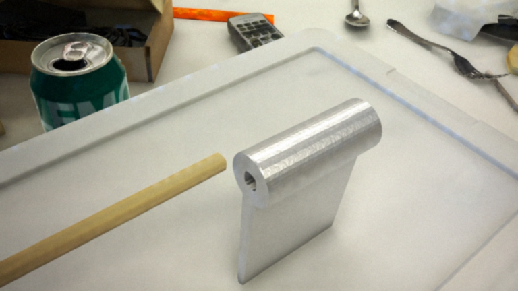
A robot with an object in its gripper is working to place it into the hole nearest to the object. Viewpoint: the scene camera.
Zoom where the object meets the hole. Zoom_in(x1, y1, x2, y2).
zoom_in(150, 100, 280, 230)
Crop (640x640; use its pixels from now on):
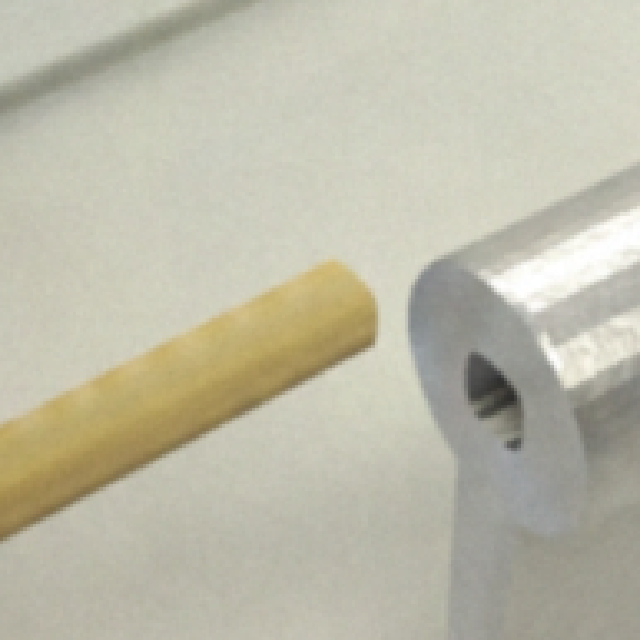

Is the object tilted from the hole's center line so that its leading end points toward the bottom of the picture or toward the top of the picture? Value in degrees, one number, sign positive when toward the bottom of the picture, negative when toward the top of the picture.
-1.5

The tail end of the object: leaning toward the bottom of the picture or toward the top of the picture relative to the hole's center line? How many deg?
1.5° down

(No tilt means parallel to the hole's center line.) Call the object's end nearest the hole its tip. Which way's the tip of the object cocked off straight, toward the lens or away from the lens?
Away
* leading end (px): (354, 301)
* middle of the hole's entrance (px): (494, 401)
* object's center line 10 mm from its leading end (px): (217, 371)
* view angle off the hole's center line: 64.3°
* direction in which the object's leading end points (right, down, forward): [0.76, -0.40, 0.51]
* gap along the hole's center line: 6.1 mm
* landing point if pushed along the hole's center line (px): (435, 262)
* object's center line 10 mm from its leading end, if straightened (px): (213, 368)
